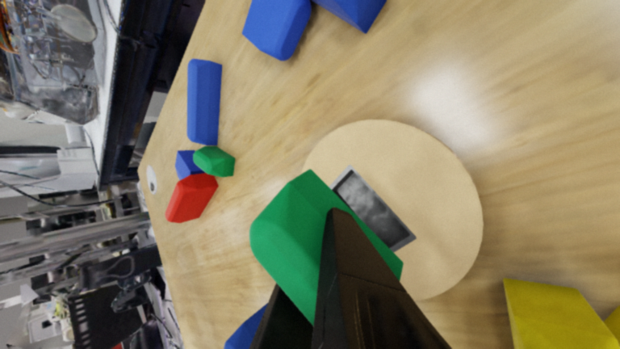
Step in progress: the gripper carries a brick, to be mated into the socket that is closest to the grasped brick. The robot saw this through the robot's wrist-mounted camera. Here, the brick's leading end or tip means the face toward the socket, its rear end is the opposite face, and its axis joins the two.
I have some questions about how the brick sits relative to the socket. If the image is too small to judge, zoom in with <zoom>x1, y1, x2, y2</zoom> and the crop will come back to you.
<zoom>210, 49, 510, 349</zoom>
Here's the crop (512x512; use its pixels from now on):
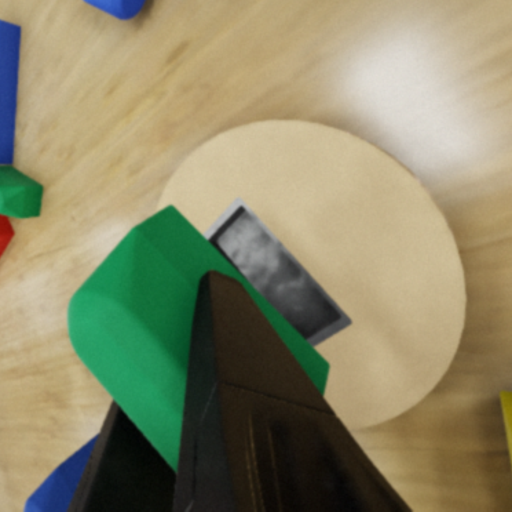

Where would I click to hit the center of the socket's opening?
x=263, y=277

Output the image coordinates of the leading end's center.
x=215, y=305

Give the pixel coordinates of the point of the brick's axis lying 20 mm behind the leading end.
x=185, y=346

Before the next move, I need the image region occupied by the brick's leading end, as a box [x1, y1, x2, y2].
[126, 202, 332, 399]

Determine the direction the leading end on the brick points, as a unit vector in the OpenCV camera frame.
[0.52, -0.35, 0.78]

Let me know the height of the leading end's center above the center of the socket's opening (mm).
63

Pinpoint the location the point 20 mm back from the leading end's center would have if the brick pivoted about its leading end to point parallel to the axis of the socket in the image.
x=178, y=330

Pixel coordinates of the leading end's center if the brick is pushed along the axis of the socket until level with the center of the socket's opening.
x=284, y=260

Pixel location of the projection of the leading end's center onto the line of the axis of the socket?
x=191, y=327

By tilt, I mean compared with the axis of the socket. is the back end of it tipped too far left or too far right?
right

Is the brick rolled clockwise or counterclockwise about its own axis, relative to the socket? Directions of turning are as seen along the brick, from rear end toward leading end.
Clockwise

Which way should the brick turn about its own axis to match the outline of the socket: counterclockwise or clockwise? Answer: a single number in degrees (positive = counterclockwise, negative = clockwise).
2

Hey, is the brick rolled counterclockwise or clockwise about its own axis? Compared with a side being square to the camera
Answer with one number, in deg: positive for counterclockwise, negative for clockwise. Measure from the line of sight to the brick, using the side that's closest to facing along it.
-11

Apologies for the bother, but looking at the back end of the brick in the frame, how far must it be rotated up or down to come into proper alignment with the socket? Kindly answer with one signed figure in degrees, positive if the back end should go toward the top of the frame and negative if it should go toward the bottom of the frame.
+13°

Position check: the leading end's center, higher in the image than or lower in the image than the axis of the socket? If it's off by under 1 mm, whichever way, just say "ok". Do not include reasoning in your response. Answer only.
Higher

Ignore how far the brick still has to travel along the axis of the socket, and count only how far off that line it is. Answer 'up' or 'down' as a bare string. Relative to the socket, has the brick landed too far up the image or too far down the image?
up

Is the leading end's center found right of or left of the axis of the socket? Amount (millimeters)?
9 mm right

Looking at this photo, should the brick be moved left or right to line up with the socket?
It should be moved left.
